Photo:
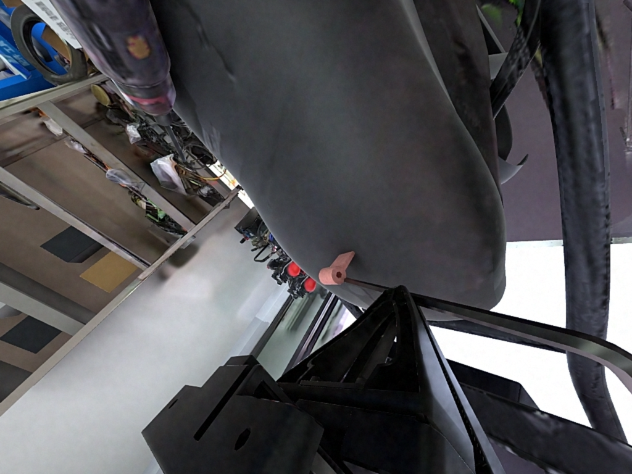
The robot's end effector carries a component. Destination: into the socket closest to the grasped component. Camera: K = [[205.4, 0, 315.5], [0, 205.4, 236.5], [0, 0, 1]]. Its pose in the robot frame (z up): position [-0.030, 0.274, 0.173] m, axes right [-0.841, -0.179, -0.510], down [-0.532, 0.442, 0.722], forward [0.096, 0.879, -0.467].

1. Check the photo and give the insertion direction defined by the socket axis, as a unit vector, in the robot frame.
[0.38, 0.93, 0.00]
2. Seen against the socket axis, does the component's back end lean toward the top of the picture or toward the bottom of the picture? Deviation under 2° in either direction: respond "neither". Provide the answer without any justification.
down
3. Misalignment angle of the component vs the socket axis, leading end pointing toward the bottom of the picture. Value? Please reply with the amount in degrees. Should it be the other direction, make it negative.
-7.0
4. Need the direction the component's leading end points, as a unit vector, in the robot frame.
[0.27, 0.93, -0.24]
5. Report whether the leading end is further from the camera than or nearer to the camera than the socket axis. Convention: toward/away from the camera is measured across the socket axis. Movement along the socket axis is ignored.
further
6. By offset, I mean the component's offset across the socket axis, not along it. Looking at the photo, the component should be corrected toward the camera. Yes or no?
Yes
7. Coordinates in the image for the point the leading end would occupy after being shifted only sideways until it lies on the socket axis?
(340, 274)
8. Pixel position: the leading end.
(346, 280)
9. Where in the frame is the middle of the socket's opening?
(339, 274)
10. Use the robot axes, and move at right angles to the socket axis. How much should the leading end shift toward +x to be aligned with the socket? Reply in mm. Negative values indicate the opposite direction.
7.8
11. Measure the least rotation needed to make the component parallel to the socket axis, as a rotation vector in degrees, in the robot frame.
[13, -5, -6]
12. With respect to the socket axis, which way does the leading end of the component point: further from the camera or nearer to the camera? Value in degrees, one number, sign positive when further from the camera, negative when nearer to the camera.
13.7
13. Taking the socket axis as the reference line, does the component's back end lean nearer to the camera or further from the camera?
nearer
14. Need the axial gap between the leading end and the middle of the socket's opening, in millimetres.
1.7 mm
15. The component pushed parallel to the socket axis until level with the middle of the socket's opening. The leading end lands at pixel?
(345, 280)
